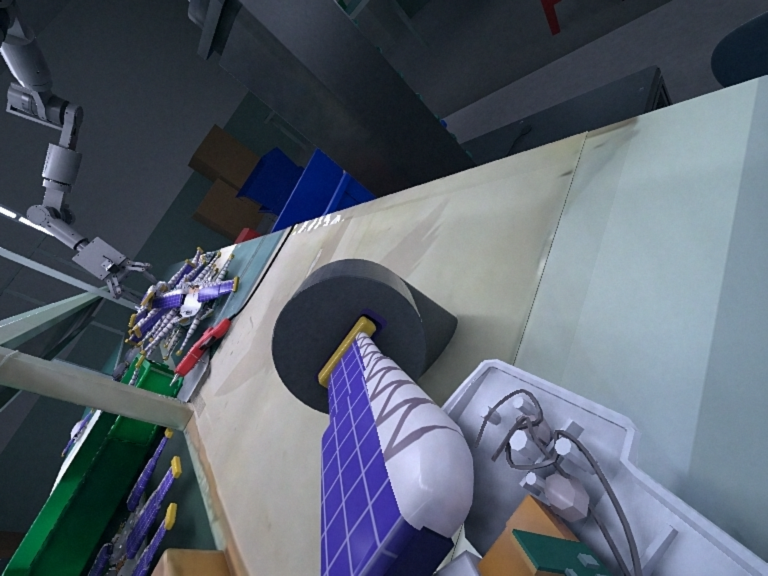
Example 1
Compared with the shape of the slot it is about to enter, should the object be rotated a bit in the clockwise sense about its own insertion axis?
No
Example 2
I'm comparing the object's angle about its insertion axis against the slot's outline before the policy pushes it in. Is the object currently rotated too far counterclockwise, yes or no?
No.
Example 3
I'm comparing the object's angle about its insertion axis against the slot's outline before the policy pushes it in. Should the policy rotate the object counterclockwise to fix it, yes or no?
Yes.
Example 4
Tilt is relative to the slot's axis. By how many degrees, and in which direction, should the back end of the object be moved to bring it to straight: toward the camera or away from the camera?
6°, away from the camera
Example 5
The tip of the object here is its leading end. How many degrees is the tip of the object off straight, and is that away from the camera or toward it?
6°, away from the camera
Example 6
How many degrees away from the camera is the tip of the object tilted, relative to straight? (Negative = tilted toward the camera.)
6°
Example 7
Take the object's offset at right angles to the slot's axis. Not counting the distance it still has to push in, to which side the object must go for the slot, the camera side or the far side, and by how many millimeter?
To the far side, 2.8 mm.
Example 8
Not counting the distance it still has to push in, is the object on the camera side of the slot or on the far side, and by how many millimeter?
On the camera side, 2.8 mm.
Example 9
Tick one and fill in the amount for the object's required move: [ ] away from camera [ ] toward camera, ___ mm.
Away from camera, 2.8 mm
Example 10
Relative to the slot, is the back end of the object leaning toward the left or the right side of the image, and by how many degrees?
Toward the right side, 10 degrees
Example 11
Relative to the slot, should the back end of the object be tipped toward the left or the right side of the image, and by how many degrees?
Toward the left side, 10 degrees
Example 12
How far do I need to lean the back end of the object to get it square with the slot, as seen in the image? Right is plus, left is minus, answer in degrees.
-10°
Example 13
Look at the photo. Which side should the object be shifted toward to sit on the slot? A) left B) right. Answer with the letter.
B
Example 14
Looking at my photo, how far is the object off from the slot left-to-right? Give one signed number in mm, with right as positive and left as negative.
-2.4 mm
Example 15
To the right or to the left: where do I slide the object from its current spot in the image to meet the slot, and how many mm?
To the right, 2.4 mm
